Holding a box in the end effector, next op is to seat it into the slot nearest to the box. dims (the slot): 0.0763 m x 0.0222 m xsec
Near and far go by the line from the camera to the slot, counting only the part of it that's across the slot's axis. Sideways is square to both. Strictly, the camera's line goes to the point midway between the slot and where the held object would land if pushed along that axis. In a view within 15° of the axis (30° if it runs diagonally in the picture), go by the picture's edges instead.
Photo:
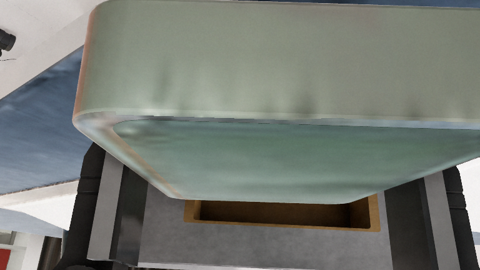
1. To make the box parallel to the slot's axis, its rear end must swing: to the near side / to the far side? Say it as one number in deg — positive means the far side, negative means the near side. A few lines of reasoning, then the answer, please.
Leading end at x=258, y=178
50 mm back along its center line: x=269, y=151
If it were straight, that would be at x=269, y=131
The difference has a component of 18.1 px to the near side
At about 3.03 px/mm, that's 18.1 / 3.03 = 6.0 mm
Its rear end leans asin(6.0 / 50) = 7° that way, so its leading end points to the far side
=> 7

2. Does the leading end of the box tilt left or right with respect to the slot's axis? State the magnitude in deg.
Left, 2 deg

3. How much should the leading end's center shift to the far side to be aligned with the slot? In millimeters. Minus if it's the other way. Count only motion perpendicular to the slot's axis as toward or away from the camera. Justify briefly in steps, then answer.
Leading end at x=258, y=178, slot at x=282, y=198
Gap along the axis ≈ 7.4 mm
Pushed straight in, it lands at x=257, y=183
Its miss has a component of 6.0 px to the far side
Scale that way ≈ 2.18 px/mm
Offset = 6.0 / 2.18 = 2.8 mm
=> -2.8
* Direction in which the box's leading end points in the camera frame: [-0.02, 0.28, 0.96]
